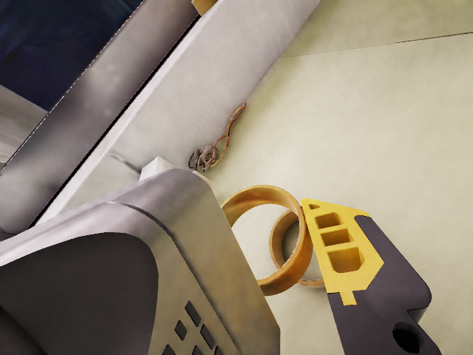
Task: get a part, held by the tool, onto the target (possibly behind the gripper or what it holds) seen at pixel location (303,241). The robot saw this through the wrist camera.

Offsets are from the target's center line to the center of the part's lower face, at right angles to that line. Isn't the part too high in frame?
No
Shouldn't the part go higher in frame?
Yes
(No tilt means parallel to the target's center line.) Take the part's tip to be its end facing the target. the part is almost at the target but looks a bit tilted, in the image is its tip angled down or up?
its tip is angled down.
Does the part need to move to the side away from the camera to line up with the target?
No
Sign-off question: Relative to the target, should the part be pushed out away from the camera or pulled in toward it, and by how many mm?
In toward the camera, 9 mm
